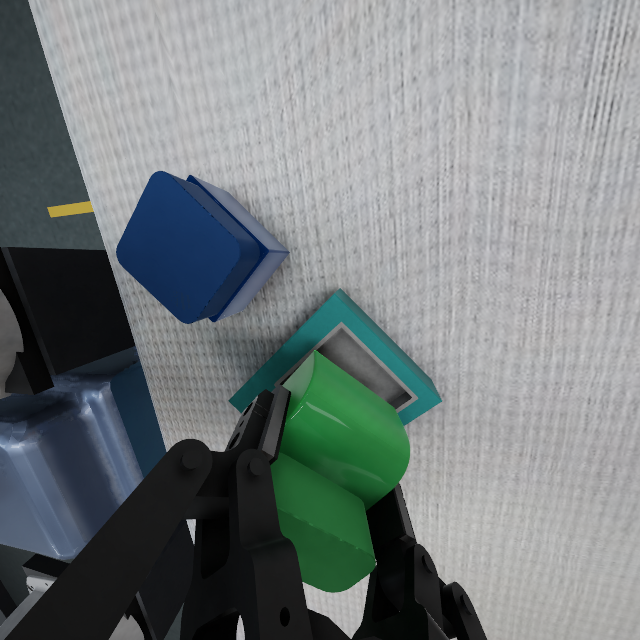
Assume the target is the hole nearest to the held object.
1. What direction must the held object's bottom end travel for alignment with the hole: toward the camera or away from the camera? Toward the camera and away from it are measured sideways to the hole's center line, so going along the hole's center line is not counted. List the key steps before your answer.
Leading end at [321, 416], hole at [341, 391]
Gap along the axis ≈ 22.0 mm
Pushed straight in, it lands at [328, 395]
Its miss has a component of 8.3 px away from the camera
Scale that way ≈ 1.27 px/mm
Offset = 8.3 / 1.27 = 6.5 mm
Final answer: Toward

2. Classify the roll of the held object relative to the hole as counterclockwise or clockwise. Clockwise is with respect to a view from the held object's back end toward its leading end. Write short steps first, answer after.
Across its leading end, its midline runs from [279, 388] to [360, 441]
Matched to the hole, that would run from [281, 386] to [358, 443]
So it's rolled about 4° counterclockwise
Final answer: Counterclockwise

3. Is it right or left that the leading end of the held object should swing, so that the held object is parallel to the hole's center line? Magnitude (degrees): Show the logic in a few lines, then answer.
Leading end at [321, 416]
50 mm back along its center line: [327, 505]
If it were straight, that would be at [296, 498]
The difference has a component of 32.4 px right
At about 2.58 px/mm, that's 32.4 / 2.58 = 12.6 mm
Its back end leans asin(12.6 / 50) = 15° that way, so its leading end points left
Final answer: 15° right

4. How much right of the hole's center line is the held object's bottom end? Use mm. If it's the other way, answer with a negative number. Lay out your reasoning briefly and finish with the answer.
Leading end at [321, 416], hole at [341, 391]
Gap along the axis ≈ 22.0 mm
Pushed straight in, it lands at [328, 395]
Its miss has a component of 11.5 px left
Scale that way ≈ 1.47 px/mm
Offset = 11.5 / 1.47 = 7.8 mm
Final answer: -7.8
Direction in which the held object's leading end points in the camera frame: [-0.04, -0.31, 0.95]
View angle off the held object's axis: 41°
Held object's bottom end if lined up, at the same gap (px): [336, 411]
